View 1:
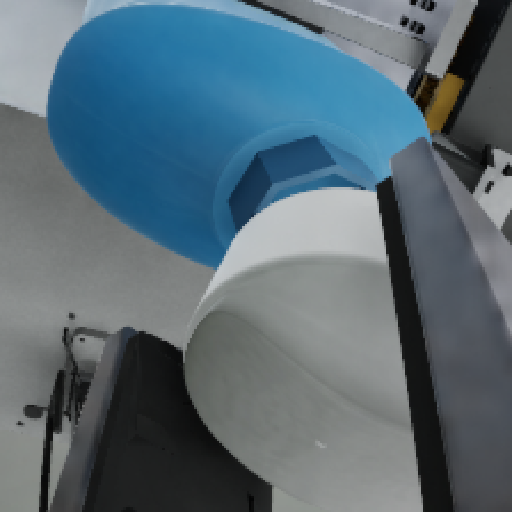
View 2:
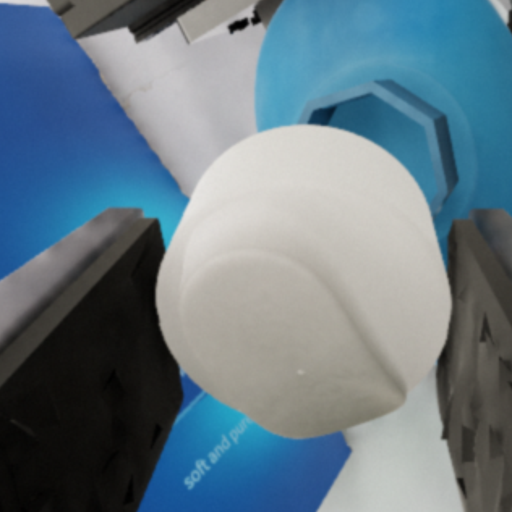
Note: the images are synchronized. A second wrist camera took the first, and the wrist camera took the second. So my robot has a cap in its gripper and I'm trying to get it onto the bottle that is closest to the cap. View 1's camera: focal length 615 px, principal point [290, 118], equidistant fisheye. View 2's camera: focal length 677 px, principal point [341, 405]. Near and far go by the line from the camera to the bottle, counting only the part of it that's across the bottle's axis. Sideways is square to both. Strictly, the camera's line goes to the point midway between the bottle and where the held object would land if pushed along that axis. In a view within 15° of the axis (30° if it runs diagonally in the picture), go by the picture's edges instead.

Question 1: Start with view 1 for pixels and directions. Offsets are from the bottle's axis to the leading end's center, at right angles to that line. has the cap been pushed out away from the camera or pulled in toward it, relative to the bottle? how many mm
pulled in toward the camera, 6 mm
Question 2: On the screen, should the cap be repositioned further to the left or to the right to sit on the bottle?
It should be repositioned further to the right.
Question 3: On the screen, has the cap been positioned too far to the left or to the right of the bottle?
It has been positioned too far to the left.
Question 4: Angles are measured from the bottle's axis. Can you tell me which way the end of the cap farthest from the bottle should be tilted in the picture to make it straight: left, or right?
Right
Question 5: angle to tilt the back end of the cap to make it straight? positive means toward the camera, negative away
-10°
